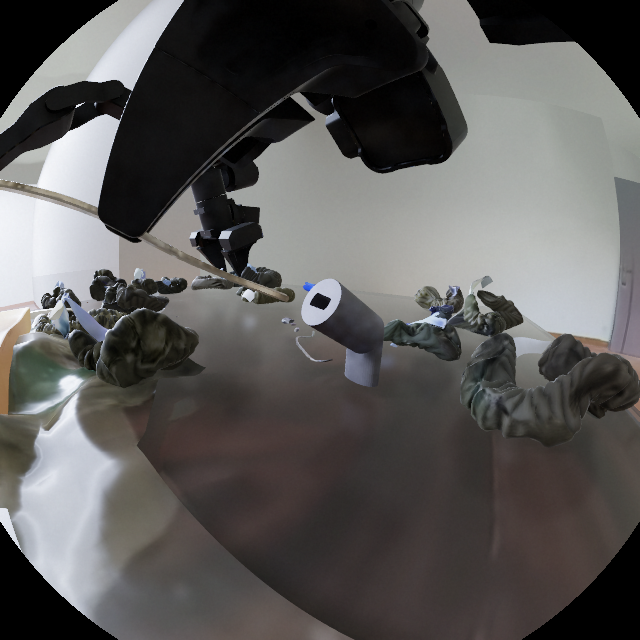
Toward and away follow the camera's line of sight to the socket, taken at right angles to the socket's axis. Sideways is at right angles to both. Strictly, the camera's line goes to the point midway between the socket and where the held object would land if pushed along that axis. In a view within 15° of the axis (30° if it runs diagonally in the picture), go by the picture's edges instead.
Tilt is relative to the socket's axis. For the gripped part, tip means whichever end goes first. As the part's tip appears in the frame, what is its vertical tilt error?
Tip tilted up

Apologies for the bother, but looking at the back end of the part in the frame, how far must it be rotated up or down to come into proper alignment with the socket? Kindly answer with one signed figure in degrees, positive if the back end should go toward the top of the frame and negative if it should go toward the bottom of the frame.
+8°

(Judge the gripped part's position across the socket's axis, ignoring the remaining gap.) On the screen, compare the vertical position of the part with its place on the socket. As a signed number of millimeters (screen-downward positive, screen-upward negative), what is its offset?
+5 mm

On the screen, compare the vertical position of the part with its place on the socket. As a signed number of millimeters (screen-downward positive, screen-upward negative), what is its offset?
+5 mm

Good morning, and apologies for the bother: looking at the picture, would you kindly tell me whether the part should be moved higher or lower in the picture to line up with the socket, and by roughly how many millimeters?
Higher, by 5 mm

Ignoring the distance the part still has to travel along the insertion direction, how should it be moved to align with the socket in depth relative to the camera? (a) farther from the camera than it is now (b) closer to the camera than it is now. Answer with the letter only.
a
